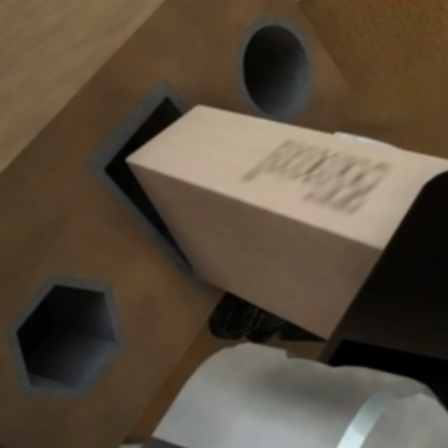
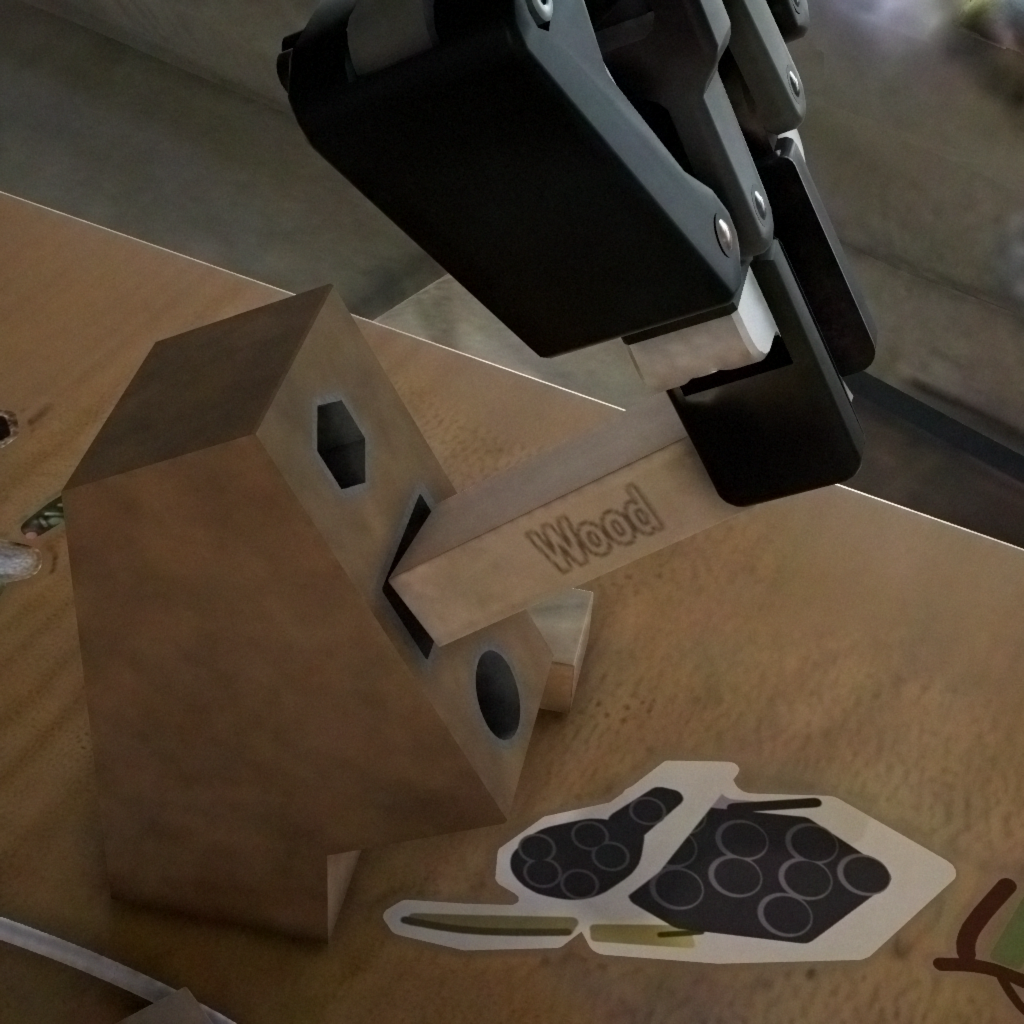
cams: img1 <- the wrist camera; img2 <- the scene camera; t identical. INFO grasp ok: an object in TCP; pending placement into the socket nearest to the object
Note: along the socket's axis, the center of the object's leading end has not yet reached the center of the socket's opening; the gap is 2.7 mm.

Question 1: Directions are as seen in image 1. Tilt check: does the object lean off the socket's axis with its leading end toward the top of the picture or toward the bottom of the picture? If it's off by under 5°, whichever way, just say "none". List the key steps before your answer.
Leading end at [198, 192]
30 mm back along its center line: [316, 234]
If it were straight, that would be at [340, 200]
The difference has a component of 35.4 px toward the bottom of the picture
At about 7.43 px/mm, that's 35.4 / 7.43 = 4.8 mm
Its rear end leans asin(4.8 / 30) = 9° that way, so its leading end points toward the top of the picture
Answer: Up

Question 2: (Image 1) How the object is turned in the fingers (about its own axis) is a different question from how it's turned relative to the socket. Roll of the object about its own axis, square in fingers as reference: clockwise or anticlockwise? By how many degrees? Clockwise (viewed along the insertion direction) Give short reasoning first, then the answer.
Across its leading end, its midline runs from [162, 221] to [232, 164]
Square in the fingers, that would run from [165, 225] to [229, 160]
So it's rolled about 7° clockwise
Answer: Clockwise, 7°

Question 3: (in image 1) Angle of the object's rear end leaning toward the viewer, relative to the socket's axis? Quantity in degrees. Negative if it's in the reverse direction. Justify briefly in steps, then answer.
If it were straight, the object would be seen about 39° from end-on
It's seen about 33° from end-on
Its rear end leans 39 - 33 = 6° toward the viewer, so its leading end points away from the viewer
Answer: 6

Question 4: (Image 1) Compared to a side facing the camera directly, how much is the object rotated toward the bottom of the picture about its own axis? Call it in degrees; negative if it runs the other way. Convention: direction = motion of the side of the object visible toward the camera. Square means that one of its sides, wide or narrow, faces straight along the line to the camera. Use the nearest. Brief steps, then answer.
Across its leading end, its midline runs from [162, 221] to [232, 164]
Square to the camera, that would run from [181, 236] to [214, 148]
So it's rolled about 35° toward the top of the picture
Answer: -35

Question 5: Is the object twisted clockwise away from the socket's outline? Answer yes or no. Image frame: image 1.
Yes

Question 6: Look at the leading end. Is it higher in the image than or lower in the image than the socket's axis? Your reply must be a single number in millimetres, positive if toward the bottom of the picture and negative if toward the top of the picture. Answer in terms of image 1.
0.4

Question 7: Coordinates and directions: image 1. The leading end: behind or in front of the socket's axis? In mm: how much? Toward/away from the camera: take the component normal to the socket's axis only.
Behind, 0.5 mm

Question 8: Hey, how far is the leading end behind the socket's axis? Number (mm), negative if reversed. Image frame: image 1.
0.5

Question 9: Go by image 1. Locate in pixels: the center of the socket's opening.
[184, 189]

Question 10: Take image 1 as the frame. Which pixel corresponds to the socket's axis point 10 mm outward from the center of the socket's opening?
[226, 191]

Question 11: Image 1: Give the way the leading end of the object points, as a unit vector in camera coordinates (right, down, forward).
[-0.68, -0.16, 0.71]

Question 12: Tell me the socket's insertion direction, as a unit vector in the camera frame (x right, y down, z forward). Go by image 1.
[-0.78, -0.01, 0.62]

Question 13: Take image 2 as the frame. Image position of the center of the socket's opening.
[423, 575]

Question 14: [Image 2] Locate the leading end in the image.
[436, 574]

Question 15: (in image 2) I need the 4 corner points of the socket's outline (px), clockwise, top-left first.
[420, 492], [462, 562], [427, 660], [381, 589]

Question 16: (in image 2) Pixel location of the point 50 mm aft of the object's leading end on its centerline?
[678, 460]

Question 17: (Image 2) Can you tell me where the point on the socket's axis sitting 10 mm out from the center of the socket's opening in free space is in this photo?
[474, 562]

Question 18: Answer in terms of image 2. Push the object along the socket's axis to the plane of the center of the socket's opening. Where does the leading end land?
[422, 578]

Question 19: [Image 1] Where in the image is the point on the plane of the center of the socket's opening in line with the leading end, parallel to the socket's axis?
[187, 191]

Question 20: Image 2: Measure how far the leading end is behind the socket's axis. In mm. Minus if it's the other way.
-0.5
